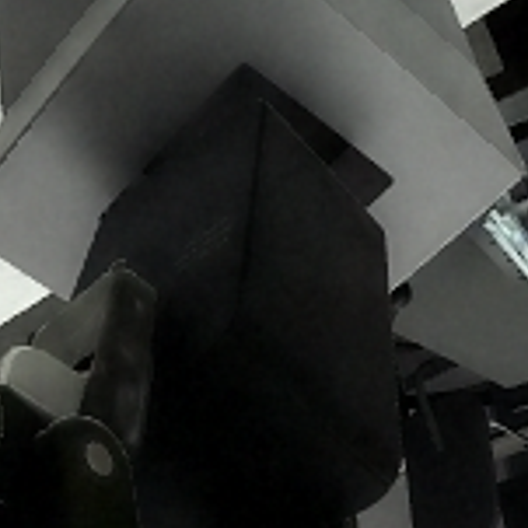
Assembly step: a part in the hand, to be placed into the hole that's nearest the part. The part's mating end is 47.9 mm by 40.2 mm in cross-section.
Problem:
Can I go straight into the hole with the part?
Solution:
Not yet. Tilt the part's back end 3.3 degrees right, pivoting on its leading end. Roll it 8.9 degrees counterclockwise, as seen from its back end. Then push it straight in.
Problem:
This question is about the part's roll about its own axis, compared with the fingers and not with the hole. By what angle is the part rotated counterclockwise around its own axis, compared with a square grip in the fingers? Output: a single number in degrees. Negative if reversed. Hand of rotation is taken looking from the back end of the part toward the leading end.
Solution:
-0.7
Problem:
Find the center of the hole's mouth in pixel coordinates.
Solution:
(244, 200)
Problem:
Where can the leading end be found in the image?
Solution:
(242, 212)
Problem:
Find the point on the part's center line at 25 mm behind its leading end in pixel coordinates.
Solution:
(232, 283)
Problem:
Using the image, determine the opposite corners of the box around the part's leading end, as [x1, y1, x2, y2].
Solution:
[111, 93, 374, 314]
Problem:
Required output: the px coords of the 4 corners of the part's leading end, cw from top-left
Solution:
(111, 201), (254, 93), (374, 224), (231, 314)
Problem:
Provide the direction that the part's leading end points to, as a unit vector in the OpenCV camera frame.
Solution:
[0.12, -0.52, 0.84]
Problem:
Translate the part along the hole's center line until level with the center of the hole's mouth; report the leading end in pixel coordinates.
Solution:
(242, 201)
